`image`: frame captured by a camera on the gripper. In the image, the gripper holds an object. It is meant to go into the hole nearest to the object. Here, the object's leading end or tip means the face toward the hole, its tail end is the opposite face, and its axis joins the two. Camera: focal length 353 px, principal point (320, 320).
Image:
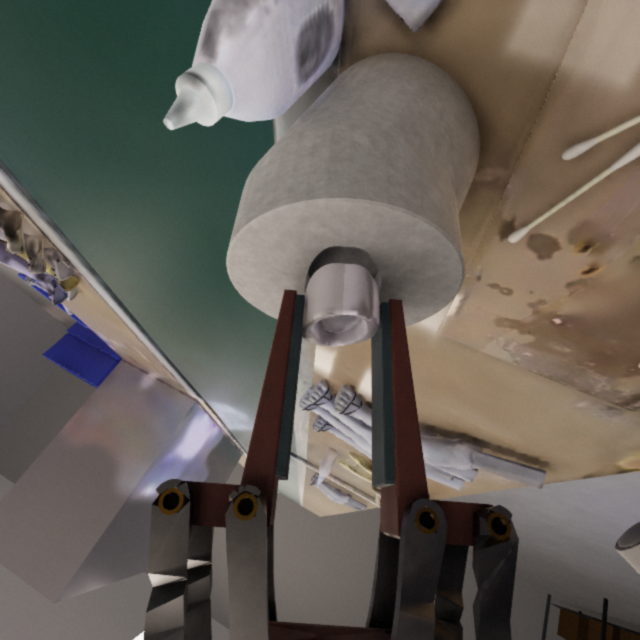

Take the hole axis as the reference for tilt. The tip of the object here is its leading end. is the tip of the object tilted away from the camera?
no
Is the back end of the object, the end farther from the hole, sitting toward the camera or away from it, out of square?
Away from it
